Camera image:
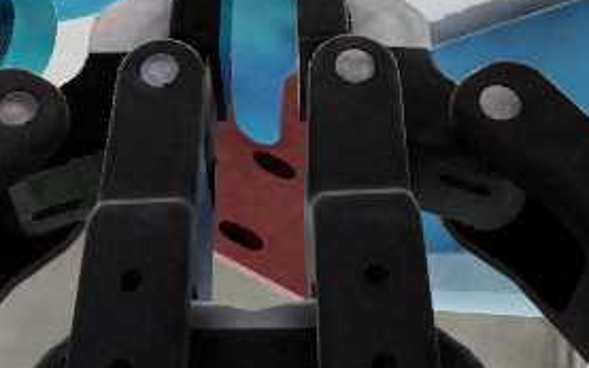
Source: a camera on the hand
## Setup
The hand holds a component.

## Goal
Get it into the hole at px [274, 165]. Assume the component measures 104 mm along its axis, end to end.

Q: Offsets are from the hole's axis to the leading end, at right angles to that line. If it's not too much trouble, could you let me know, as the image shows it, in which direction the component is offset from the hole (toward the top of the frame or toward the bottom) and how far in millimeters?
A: Toward the top of the frame, 3.2 mm

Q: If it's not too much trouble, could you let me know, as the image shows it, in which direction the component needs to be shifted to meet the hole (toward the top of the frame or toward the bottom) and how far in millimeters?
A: Toward the bottom of the frame, 3.2 mm

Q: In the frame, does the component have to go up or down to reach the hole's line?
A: It has to go down in the frame.

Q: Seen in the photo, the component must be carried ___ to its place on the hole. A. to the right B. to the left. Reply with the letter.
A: A

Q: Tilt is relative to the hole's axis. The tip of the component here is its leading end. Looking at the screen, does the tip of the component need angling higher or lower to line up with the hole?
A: Higher

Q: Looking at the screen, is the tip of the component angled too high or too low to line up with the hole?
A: Too low

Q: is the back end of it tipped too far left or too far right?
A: left

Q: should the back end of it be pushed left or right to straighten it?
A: right
